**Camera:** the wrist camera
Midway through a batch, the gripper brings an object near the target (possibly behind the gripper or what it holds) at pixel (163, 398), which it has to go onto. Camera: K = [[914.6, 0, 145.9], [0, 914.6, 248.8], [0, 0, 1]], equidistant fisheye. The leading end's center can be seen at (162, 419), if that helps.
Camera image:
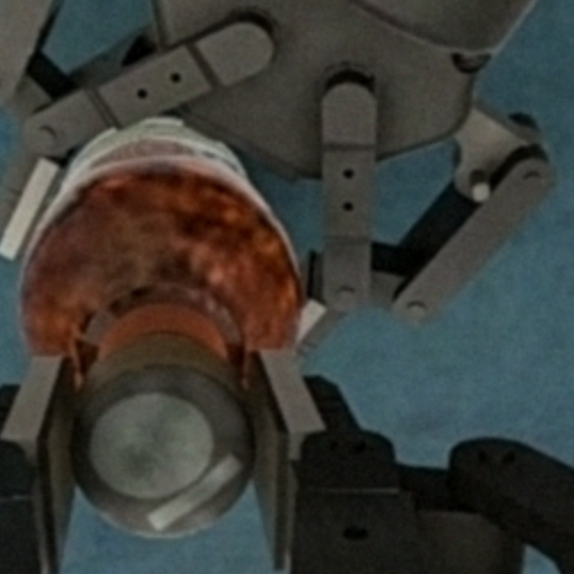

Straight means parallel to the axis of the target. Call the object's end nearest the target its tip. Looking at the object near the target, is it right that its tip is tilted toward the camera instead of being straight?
No
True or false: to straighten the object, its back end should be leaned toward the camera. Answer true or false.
false
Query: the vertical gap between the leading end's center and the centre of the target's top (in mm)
3.7 mm
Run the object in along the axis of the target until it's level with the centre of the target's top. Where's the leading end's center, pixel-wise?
(161, 411)
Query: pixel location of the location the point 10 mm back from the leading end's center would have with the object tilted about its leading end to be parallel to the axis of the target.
(163, 444)
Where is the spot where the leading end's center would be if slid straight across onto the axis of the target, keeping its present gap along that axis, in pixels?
(164, 406)
